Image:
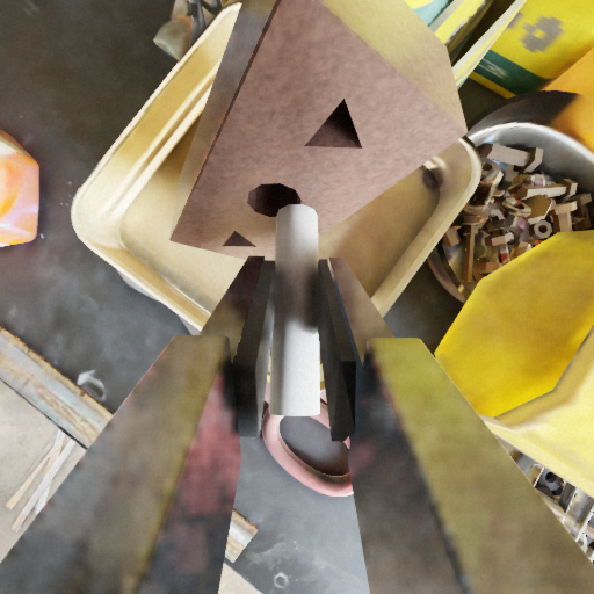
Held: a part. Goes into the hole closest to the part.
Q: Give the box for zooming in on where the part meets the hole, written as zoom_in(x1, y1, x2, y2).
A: zoom_in(170, 160, 420, 410)
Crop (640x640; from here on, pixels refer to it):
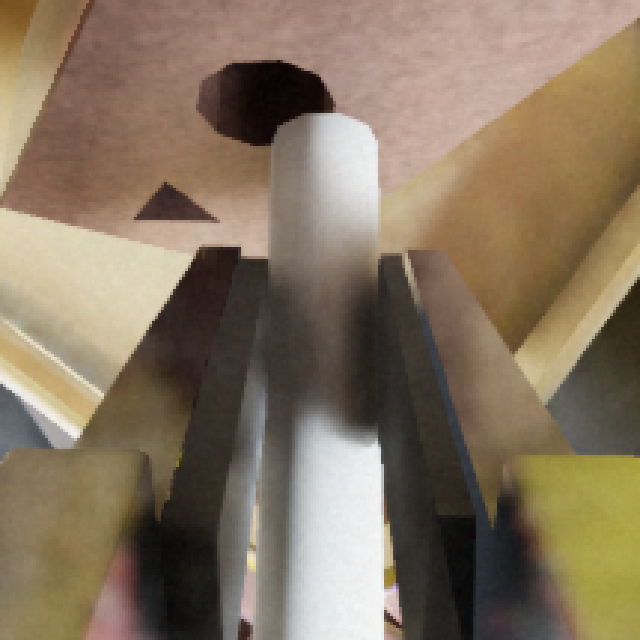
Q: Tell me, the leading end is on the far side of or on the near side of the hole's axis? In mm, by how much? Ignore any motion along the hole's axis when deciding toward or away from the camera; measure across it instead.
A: Far side, 5.8 mm
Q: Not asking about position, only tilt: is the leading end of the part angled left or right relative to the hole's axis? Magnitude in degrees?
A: Right, 1 degree
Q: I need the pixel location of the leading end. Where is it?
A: (324, 144)
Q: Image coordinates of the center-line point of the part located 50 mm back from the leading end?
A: (318, 600)
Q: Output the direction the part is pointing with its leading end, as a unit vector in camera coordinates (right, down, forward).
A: [0.01, -0.96, 0.29]
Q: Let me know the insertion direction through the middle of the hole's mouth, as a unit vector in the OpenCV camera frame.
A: [-0.01, -0.95, 0.31]
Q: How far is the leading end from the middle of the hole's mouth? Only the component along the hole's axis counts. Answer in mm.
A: 0.7 mm
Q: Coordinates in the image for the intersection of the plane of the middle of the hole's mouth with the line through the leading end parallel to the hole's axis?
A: (324, 139)
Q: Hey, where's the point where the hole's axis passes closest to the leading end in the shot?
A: (266, 112)
